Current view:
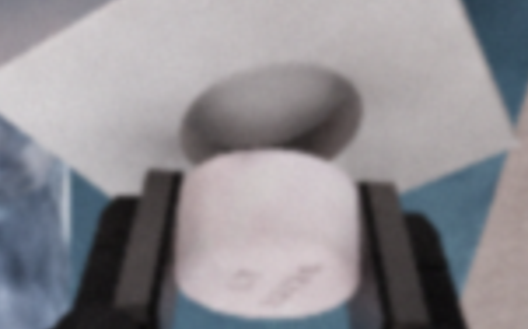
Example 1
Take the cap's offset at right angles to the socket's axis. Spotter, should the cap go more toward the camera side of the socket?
Yes
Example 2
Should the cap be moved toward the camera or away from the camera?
toward the camera
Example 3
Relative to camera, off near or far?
Far
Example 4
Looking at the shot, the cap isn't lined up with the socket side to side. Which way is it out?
Left
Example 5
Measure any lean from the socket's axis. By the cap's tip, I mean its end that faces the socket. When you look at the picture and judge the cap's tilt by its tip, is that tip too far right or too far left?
The tip is too far right.
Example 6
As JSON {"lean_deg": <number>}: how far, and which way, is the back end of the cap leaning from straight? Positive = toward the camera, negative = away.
{"lean_deg": -3.0}
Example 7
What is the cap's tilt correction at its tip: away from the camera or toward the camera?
The tip needs 3.0° away from the camera.
